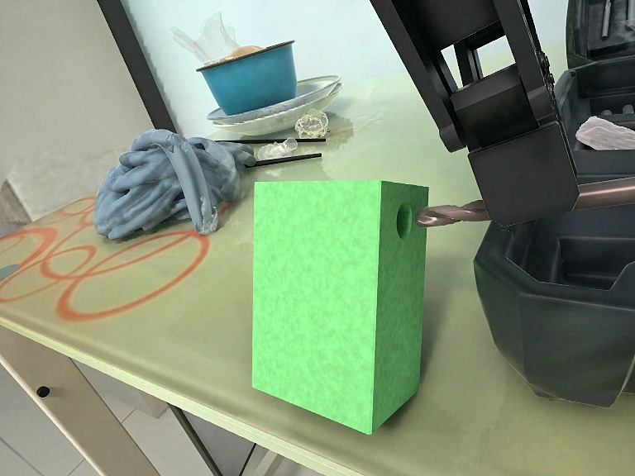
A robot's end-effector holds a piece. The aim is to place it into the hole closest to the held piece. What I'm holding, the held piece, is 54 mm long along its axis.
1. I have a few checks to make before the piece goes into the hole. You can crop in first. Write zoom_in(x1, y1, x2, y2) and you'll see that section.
zoom_in(370, 150, 490, 270)
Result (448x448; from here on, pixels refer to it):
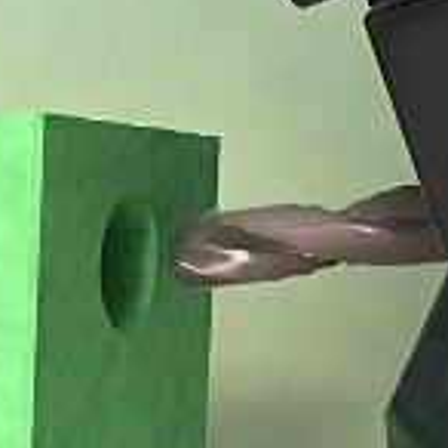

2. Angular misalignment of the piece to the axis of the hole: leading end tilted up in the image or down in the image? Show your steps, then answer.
Leading end at (164, 257)
10 mm back along its center line: (299, 239)
If it were straight, that would be at (298, 263)
The difference has a component of 23.8 px up in the image
At about 14.15 px/mm, that's 23.8 / 14.15 = 1.7 mm
Its back end leans asin(1.7 / 10) = 10° that way, so its leading end points down in the image
Answer: down

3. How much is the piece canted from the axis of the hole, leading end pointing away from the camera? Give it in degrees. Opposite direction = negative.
-3
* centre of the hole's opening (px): (129, 262)
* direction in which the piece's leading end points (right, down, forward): [-0.83, 0.10, 0.55]
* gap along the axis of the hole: 2.5 mm
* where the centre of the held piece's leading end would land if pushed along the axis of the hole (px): (133, 256)
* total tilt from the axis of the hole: 10°
